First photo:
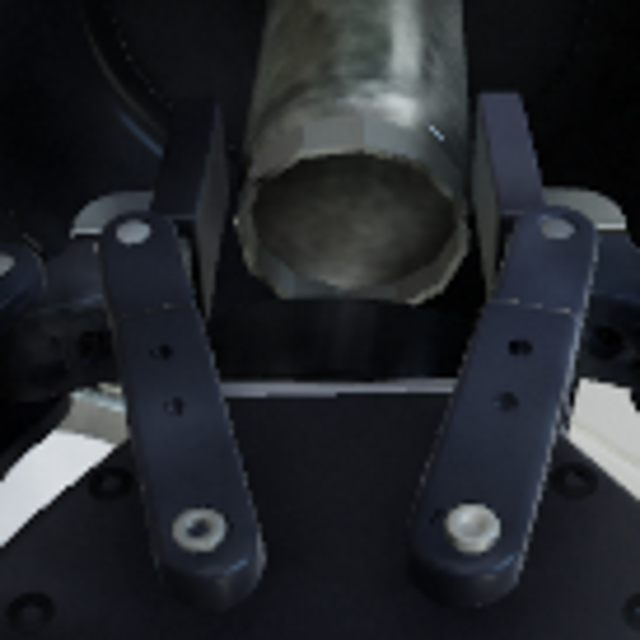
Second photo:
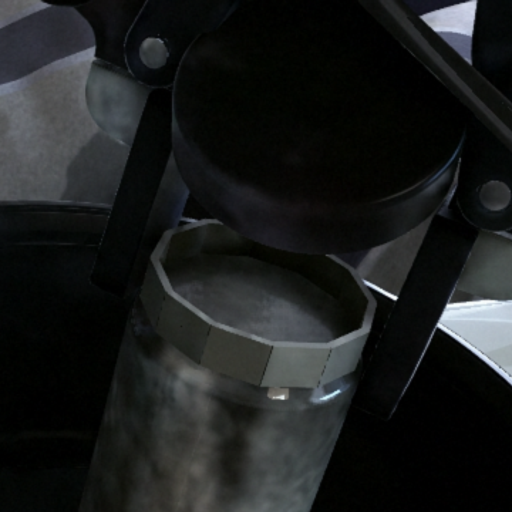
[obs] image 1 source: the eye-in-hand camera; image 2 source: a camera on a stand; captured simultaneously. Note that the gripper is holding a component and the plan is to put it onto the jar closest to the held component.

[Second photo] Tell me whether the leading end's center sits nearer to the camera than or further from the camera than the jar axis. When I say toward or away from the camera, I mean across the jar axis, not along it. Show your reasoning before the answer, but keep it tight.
The second photo: leading end at (314, 140), jar at (264, 279)
The first photo: leading end at (347, 344), jar at (352, 237)
Let g be the gap along the axis, d the offset away from the second photo's camera, and s the offset to the right in the second photo
s ≈ 0.6 mm
In the second photo it looks 23.1 mm out along the axis: 0.87 g + 0.49 d = 23.1
In the first photo it looks 15.9 mm out along the axis: 0.67 g - 0.72 d - 0.18 s = 15.9
Solving: g = 25.6 mm, d = 1.6 mm
So: further
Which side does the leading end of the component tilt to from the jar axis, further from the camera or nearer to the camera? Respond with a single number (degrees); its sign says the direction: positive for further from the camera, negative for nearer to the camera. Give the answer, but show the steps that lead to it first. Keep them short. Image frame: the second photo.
If it were straight, the component would be seen about 66° from end-on
It's seen about 41° from end-on
Its rear end leans 66 - 41 = 25° nearer to the camera, so its leading end points further from the camera
So: 25
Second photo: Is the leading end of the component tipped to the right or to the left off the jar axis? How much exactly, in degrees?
right, 6°
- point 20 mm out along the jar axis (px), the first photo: (347, 324)
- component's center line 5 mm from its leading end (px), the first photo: (346, 376)
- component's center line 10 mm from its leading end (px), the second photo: (321, 96)
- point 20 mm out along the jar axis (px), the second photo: (298, 174)
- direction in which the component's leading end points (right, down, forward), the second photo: [0.00, 0.53, 0.85]
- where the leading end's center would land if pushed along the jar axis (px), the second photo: (269, 276)
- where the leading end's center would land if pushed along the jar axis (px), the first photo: (354, 229)
